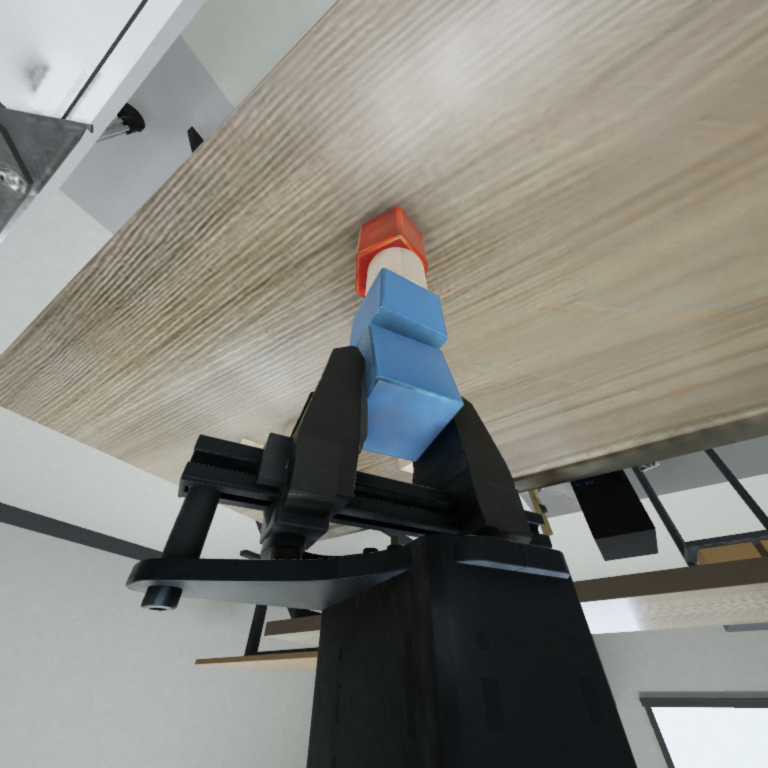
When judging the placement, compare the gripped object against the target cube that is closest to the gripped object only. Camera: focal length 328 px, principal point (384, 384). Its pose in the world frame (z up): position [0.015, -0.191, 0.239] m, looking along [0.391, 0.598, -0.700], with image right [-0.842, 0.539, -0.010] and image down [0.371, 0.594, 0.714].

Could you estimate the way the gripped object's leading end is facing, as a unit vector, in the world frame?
[0.15, 0.01, -0.99]

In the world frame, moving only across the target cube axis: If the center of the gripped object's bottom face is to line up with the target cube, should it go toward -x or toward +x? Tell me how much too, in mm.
-x, 4.3 mm

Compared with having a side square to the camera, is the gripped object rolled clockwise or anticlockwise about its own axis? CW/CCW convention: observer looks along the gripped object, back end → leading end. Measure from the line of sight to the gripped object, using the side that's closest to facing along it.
clockwise

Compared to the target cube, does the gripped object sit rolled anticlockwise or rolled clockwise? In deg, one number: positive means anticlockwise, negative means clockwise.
1

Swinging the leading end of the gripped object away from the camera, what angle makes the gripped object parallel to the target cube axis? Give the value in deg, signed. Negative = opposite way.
-5

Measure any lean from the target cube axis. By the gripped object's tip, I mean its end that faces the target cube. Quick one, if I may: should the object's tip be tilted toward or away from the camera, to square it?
Toward

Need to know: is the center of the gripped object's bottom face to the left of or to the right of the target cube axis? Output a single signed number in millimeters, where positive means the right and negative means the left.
-2.9

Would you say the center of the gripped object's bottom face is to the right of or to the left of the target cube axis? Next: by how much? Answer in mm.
left, 2.9 mm

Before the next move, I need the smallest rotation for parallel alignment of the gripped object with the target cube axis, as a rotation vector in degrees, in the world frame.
[-1, 8, 0]

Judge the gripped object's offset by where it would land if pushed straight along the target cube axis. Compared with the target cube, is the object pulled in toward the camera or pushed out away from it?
Pushed out

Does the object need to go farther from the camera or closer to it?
Closer to the camera, by 3.5 mm.

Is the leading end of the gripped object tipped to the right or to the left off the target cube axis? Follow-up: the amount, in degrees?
left, 7°

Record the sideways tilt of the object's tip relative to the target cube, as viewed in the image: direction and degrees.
Left, 7°

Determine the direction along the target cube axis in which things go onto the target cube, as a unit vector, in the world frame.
[0.00, 0.00, -1.00]

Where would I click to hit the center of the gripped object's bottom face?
(388, 368)

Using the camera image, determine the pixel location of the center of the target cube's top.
(396, 351)

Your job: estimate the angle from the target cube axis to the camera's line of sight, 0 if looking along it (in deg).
40°

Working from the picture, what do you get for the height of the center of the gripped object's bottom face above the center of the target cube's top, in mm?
5.8 mm

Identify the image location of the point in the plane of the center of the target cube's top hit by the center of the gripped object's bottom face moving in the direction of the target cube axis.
(388, 358)

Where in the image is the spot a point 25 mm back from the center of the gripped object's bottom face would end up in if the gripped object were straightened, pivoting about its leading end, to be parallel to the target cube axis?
(388, 421)
